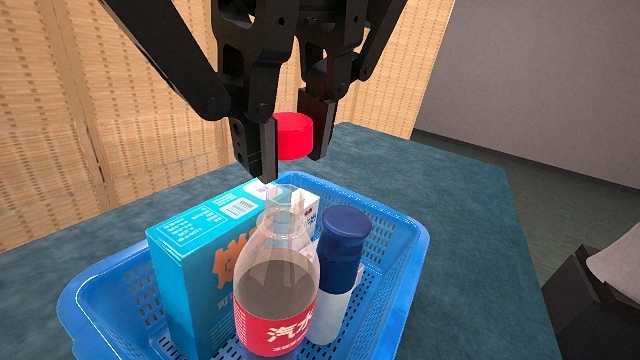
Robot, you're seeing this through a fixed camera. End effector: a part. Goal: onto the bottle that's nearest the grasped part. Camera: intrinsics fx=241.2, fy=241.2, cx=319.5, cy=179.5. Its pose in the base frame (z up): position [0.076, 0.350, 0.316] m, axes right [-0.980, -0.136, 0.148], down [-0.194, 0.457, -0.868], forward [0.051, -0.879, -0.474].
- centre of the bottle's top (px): [285, 193]
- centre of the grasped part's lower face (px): [286, 148]
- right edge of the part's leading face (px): [312, 148]
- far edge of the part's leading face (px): [287, 138]
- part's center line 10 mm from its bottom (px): [285, 132]
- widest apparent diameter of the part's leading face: 53 px
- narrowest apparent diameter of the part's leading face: 24 px
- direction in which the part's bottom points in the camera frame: [-0.02, 0.83, 0.56]
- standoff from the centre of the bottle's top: 0.0272 m
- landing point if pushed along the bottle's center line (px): [283, 190]
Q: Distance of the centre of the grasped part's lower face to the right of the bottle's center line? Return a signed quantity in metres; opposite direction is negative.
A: -0.0016
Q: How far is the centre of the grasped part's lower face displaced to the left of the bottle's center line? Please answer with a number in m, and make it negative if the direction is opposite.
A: 0.0016
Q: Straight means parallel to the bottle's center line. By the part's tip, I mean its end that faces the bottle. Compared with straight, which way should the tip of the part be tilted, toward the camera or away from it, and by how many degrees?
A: Toward the camera, 5°
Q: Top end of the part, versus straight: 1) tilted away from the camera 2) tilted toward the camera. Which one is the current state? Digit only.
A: 2
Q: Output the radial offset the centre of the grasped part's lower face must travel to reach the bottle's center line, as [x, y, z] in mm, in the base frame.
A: [-2.4, 3.3, 0.0]
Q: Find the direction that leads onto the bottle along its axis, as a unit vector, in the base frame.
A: [0.00, 0.00, -1.00]
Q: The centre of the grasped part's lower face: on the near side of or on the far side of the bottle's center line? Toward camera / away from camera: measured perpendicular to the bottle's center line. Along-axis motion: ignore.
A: far side
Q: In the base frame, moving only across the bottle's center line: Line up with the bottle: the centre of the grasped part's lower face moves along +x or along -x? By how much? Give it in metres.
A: 0.0024 m -x
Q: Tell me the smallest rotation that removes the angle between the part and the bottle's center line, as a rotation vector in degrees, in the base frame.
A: [7, -7, 0]
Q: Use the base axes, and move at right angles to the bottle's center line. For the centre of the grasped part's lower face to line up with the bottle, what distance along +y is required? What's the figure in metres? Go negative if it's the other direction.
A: 0.0033
